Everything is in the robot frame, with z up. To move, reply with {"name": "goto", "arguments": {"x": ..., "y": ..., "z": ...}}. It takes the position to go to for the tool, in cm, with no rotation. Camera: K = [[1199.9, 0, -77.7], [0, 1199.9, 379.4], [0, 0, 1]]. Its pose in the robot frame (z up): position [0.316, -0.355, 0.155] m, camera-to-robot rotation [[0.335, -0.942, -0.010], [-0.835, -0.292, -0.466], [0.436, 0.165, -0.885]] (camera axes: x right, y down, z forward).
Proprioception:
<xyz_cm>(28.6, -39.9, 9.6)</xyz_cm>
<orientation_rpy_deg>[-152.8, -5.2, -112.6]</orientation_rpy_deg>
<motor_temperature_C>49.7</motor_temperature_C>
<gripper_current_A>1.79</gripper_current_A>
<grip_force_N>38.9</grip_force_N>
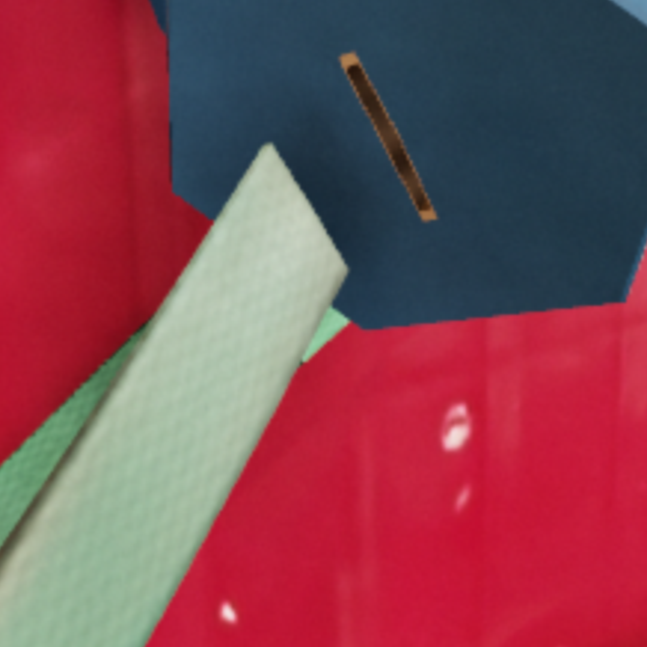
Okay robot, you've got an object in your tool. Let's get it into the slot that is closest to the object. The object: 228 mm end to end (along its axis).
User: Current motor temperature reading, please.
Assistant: 49.7 C
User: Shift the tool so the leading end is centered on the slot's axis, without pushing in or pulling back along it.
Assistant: {"name": "goto", "arguments": {"x": 28.7, "y": -40.0, "z": 10.0}}
